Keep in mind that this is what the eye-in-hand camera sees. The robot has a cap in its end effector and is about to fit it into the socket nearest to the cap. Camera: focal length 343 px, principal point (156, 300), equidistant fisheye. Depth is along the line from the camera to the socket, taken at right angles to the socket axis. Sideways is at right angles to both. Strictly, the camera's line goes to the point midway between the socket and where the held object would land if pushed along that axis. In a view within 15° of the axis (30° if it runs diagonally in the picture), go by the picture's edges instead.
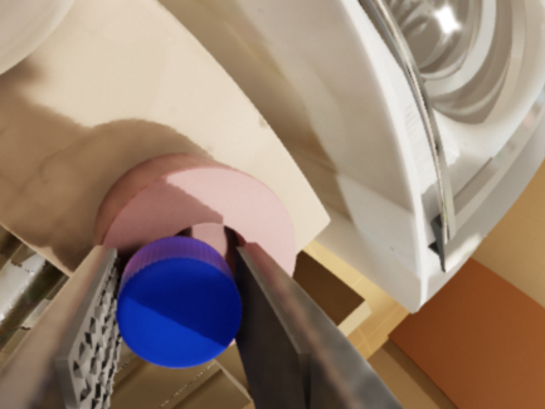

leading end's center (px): (177, 289)
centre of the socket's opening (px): (204, 273)
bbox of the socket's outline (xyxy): [151, 222, 252, 318]
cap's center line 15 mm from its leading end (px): (178, 316)
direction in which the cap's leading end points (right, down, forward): [0.03, -0.47, 0.88]
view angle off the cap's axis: 26°
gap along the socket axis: 0.0063 m
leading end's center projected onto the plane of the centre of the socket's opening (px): (172, 279)
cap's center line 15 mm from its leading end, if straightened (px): (191, 318)
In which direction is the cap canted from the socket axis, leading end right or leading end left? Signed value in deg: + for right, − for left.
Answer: 9
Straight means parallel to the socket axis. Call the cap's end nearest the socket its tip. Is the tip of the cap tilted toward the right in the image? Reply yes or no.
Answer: yes
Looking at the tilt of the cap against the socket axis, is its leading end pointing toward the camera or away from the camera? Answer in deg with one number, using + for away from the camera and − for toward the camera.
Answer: 8
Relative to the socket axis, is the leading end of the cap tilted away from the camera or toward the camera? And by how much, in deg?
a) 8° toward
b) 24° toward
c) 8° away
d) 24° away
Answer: c
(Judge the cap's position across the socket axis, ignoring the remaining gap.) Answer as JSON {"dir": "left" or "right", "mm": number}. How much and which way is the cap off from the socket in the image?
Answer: {"dir": "left", "mm": 9.1}
